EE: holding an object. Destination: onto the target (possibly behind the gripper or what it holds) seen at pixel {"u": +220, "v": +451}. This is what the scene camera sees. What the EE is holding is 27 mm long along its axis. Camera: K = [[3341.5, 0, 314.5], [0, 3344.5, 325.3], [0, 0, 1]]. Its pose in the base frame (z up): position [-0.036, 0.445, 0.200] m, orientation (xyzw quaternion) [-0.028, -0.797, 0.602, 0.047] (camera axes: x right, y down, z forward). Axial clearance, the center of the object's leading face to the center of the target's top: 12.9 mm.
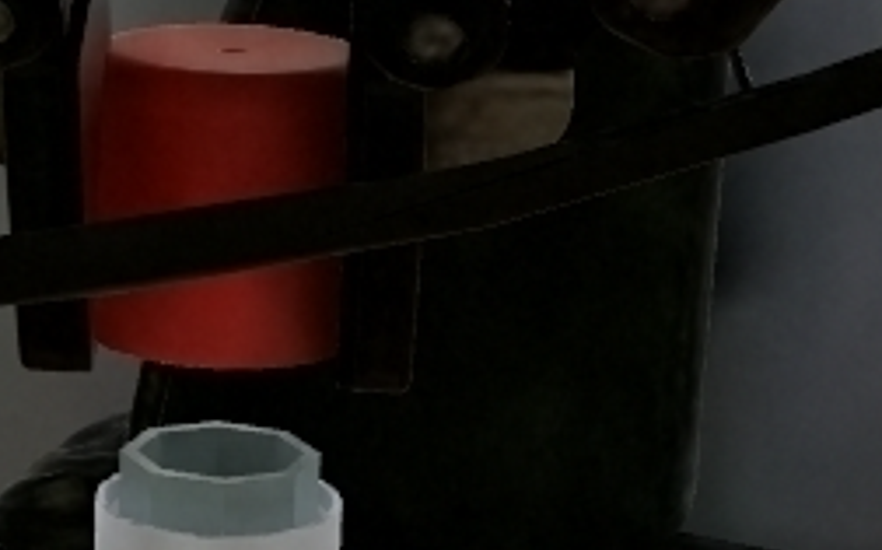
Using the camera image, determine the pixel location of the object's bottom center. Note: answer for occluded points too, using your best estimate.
(223, 328)
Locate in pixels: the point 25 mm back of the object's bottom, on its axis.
(232, 64)
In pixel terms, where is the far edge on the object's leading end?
(224, 290)
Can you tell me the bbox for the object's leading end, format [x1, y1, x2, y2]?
[81, 290, 364, 369]
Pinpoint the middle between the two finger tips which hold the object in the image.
(224, 306)
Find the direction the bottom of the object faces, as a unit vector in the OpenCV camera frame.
[-0.04, 0.96, 0.28]
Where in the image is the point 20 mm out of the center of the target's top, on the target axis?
(228, 247)
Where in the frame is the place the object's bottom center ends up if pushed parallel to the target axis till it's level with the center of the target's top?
(218, 460)
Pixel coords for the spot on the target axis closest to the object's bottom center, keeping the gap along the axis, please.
(225, 320)
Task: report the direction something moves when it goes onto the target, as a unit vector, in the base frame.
[0.00, 0.00, -1.00]
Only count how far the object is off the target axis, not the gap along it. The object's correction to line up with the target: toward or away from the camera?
Away
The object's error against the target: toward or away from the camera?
Toward
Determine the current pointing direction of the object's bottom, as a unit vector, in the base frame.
[0.00, -0.01, -1.00]
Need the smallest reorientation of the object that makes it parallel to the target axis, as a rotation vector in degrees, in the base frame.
[0, 0, 0]
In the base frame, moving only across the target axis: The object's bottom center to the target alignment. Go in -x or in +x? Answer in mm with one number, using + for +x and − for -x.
-0.4
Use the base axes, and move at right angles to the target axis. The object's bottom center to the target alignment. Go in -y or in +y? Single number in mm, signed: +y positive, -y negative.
-2.6
